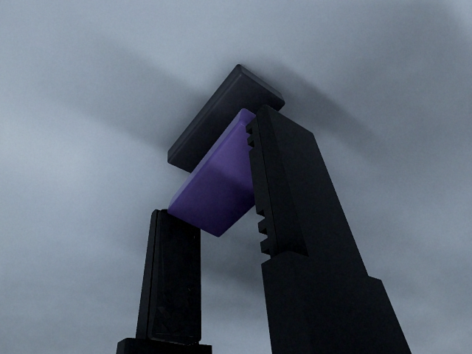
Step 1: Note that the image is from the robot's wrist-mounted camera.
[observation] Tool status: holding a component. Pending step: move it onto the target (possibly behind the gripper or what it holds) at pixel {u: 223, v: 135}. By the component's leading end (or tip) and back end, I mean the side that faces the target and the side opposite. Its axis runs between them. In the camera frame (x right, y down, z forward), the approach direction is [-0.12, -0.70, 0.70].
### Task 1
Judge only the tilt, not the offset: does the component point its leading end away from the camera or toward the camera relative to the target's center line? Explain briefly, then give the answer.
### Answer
Leading end at [230, 173]
10 mm back along its center line: [226, 198]
If it were straight, that would be at [234, 199]
The difference has a component of 1.3 px toward the camera
At about 2.41 px/mm, that's 1.3 / 2.41 = 0.5 mm
Its back end leans asin(0.5 / 10) = 3° that way, so its leading end points away from the camera
=> Away
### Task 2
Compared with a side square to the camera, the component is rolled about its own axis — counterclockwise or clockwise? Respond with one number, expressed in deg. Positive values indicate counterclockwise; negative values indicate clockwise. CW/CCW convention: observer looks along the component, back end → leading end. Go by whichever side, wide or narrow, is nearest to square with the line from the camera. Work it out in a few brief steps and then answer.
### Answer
Across its leading end, its midline runs from [202, 158] to [258, 189]
Square to the camera, that would run from [198, 167] to [263, 180]
So it's rolled about 24° clockwise
=> -24
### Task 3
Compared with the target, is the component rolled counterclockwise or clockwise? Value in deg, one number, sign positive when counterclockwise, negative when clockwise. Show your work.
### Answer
Across its leading end, its midline runs from [202, 158] to [258, 189]
Matched to the target, that would run from [203, 156] to [256, 190]
So it's rolled about 6° counterclockwise
=> 6
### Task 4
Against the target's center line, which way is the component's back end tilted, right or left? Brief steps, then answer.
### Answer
Leading end at [230, 173]
10 mm back along its center line: [226, 198]
If it were straight, that would be at [234, 199]
The difference has a component of 8.7 px left
At about 3.65 px/mm, that's 8.7 / 3.65 = 2.4 mm
Its back end leans asin(2.4 / 10) = 14° that way, so its leading end points right
=> Left
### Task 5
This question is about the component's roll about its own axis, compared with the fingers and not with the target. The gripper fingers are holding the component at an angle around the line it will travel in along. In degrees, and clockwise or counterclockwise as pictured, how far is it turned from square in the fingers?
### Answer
6 degrees, counterclockwise
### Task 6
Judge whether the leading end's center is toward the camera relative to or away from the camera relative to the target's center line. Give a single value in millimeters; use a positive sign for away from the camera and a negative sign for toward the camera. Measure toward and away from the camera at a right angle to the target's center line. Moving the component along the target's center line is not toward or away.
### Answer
-1.7
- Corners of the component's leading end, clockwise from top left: [243, 105], [304, 144], [221, 223], [171, 197]
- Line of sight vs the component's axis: 43°
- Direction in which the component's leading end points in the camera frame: [0.12, -0.68, 0.72]
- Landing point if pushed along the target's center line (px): [223, 131]
